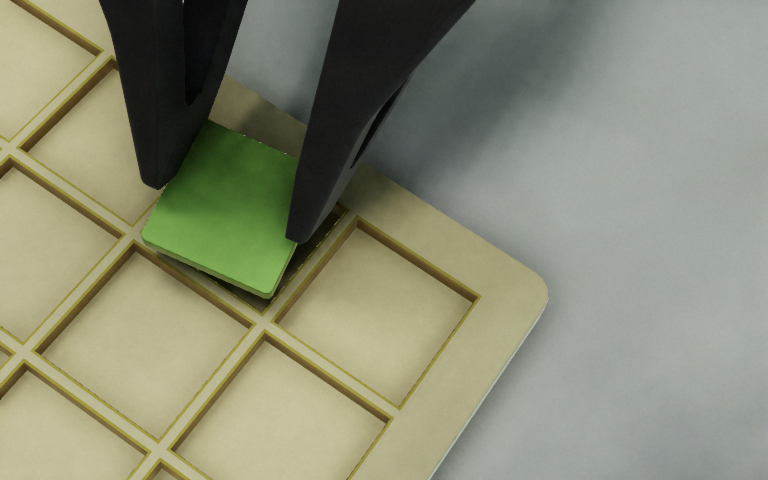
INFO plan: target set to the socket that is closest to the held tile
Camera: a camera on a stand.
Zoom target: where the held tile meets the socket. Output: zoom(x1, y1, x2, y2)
zoom(10, 20, 430, 440)
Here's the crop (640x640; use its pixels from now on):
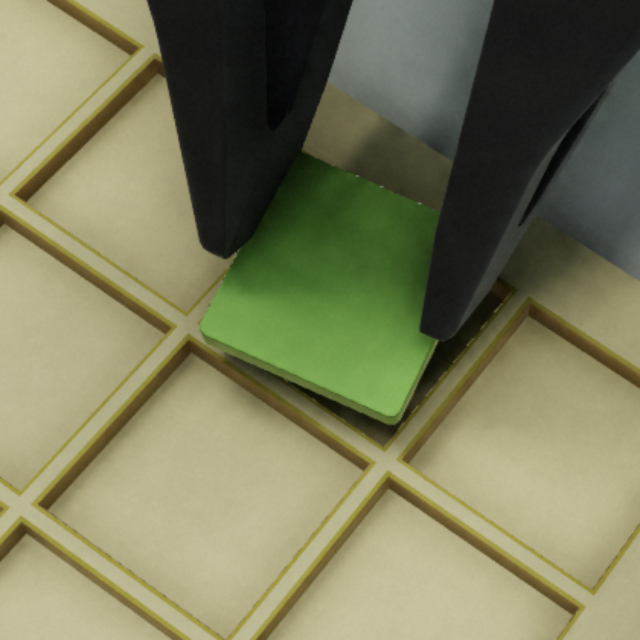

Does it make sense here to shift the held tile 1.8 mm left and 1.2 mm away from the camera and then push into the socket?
No. That move goes the wrong way. Tilt the held tile's tail end 10° away from the camera, pivoting on its lower end. Roll it 12° clockwise, as seen from its tail end. Shift the held tile 1.8 mm right and 1.2 mm away from the camera. Then guide it straight in.

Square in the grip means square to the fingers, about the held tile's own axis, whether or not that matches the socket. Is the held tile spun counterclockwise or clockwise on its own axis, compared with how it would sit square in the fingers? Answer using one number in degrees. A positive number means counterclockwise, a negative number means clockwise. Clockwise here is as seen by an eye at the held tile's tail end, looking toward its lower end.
1
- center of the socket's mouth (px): x=359, y=306
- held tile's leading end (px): x=344, y=291
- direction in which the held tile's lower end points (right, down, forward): [-0.09, 0.29, 0.95]
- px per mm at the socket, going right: 8.4
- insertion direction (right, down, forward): [-0.10, 0.45, 0.89]
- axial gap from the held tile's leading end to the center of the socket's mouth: 6.1 mm
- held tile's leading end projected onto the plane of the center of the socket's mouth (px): x=345, y=315
